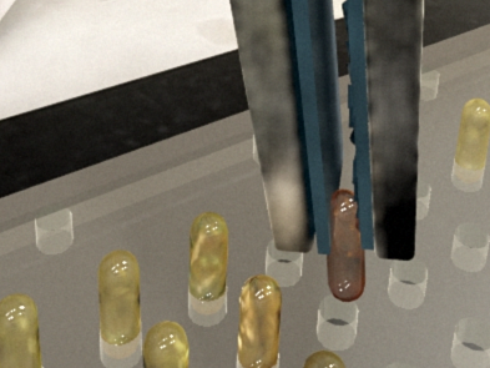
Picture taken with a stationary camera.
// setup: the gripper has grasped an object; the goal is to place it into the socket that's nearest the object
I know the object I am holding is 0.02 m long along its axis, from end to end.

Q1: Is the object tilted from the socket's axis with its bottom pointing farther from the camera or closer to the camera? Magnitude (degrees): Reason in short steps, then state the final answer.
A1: Bottom at (347, 297)
10 mm back along its center line: (345, 244)
If it were straight, that would be at (352, 249)
The difference has a component of 4.6 px farther from the camera
At about 4.66 px/mm, that's 4.6 / 4.66 = 1.0 mm
Its top leans asin(1.0 / 10) = 6° that way, so its bottom points closer to the camera
=> closer, 6 degrees
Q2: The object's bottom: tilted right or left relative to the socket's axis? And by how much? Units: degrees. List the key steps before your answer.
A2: Bottom at (347, 297)
10 mm back along its center line: (345, 244)
If it were straight, that would be at (352, 249)
The difference has a component of 7.6 px left
At about 6.38 px/mm, that's 7.6 / 6.38 = 1.2 mm
Its top leans asin(1.2 / 10) = 7° that way, so its bottom points right
=> right, 7 degrees
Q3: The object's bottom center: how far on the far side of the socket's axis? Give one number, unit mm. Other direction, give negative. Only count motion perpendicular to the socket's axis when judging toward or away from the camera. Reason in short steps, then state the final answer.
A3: Bottom at (347, 297), socket at (338, 309)
Gap along the axis ≈ 1.8 mm
Pushed straight in, it lands at (346, 306)
Its miss has a component of 4.5 px farther from the camera
Scale that way ≈ 4.96 px/mm
Offset = 4.5 / 4.96 = 0.9 mm
=> 0.9
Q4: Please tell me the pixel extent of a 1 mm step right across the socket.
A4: 6.2
